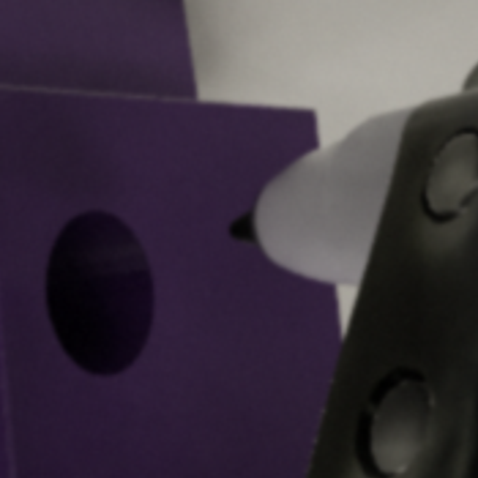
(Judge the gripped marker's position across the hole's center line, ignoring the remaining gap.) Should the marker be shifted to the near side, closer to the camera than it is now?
Yes
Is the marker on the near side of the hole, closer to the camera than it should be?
No
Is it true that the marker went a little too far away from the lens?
Yes
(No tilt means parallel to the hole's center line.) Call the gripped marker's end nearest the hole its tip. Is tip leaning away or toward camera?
away
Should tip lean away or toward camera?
toward
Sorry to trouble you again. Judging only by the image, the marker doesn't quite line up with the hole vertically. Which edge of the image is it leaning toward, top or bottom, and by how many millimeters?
Top, 4.2 mm
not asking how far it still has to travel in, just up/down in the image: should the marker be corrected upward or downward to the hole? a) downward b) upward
a
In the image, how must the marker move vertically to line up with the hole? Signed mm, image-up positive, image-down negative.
-4.2 mm
